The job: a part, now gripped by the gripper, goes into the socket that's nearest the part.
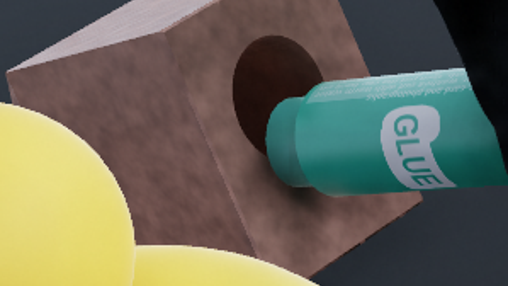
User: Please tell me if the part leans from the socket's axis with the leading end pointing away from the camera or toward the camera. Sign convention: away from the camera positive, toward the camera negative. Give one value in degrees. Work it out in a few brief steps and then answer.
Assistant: If it were straight, the part would be seen about 43° from end-on
It's seen about 49° from end-on
Its back end leans 49 - 43 = 6° away from the camera, so its leading end points toward the camera
So: -6
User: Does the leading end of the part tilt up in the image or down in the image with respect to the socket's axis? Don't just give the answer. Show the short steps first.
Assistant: Leading end at (295, 142)
30 mm back along its center line: (435, 130)
If it were straight, that would be at (420, 115)
The difference has a component of 18.3 px down in the image
At about 6.22 px/mm, that's 18.3 / 6.22 = 2.9 mm
Its back end leans asin(2.9 / 30) = 6° that way, so its leading end points up in the image
So: up
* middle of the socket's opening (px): (280, 98)
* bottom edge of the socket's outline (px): (294, 161)
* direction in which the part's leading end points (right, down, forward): [-0.71, 0.08, 0.70]
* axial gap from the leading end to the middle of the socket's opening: 1.8 mm
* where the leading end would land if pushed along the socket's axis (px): (288, 143)
